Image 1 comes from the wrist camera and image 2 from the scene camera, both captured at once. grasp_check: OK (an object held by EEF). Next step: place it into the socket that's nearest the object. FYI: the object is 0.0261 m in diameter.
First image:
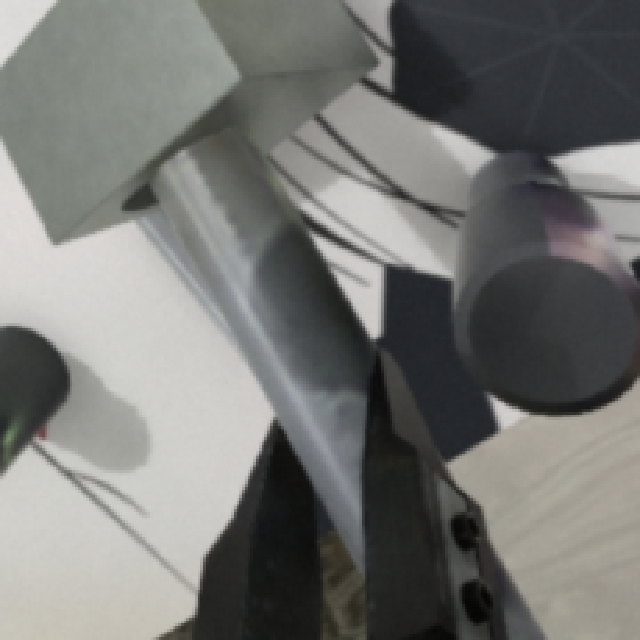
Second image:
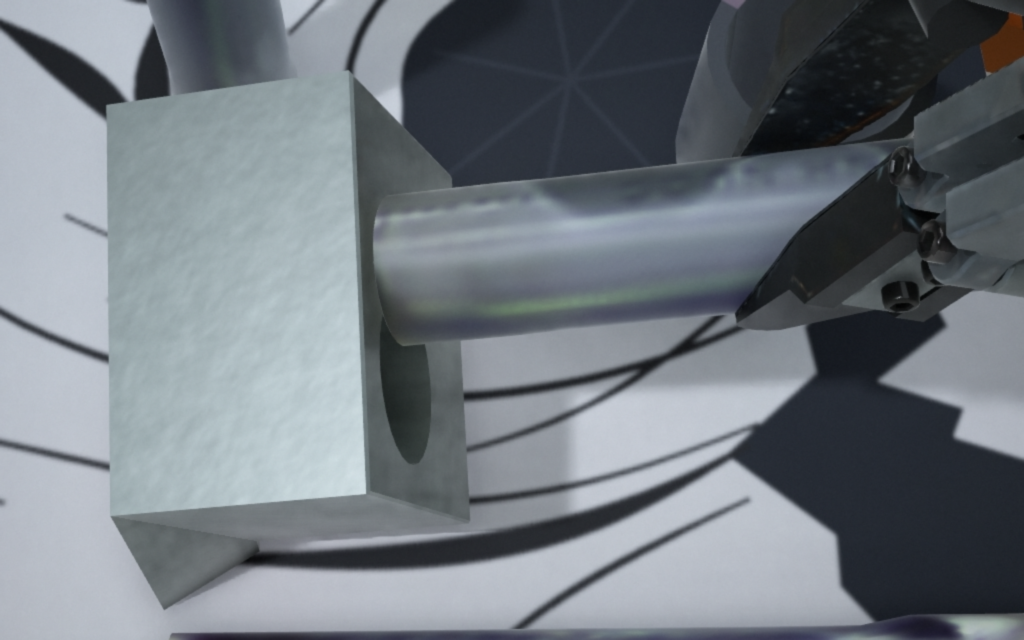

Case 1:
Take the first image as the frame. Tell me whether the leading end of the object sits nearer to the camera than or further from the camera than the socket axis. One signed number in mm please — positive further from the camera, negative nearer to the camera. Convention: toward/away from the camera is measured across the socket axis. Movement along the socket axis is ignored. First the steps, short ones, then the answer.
The first image: leading end at [200, 155], socket at [177, 180]
The second image: leading end at [395, 270], socket at [406, 377]
Let g be the gap along the axis, d the offset away from the first image's camera, and s the offset to the right in the first image
s ≈ 7.7 mm
In the first image it looks -2.6 mm out along the axis: 0.98 g + 0.22 d = -2.6
In the second image it looks -18.5 mm across the axis (down is positive): 0.78 d - 0.62 s = -18.5
Solving: g = 1.3 mm, d = -17.6 mm
Answer: -17.6
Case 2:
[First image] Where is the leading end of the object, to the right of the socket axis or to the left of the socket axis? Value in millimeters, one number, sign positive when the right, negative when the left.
7.7
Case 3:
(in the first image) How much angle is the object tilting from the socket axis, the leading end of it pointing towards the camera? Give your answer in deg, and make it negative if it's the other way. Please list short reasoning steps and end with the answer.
If it were straight, the object would be seen about 76° from end-on
It's seen about 77° from end-on
Its back end leans 77 - 76 = 1° further from the camera, so its leading end points nearer to the camera
Answer: 1
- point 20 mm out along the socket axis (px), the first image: [215, 248]
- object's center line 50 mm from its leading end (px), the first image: [308, 347]
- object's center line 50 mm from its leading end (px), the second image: [682, 241]
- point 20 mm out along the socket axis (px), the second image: [517, 365]
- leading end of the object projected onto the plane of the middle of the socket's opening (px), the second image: [388, 271]
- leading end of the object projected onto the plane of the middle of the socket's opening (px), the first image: [197, 150]
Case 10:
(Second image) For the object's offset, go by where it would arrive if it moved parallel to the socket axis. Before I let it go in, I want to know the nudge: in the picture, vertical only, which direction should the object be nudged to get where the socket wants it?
Down
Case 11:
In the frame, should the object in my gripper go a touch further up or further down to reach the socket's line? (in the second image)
down
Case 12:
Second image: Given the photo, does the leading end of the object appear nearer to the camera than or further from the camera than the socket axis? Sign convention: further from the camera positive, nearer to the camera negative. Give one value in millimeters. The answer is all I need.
-4.3
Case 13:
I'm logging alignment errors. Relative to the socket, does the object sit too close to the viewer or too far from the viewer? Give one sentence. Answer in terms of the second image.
It sits too close to the viewer.
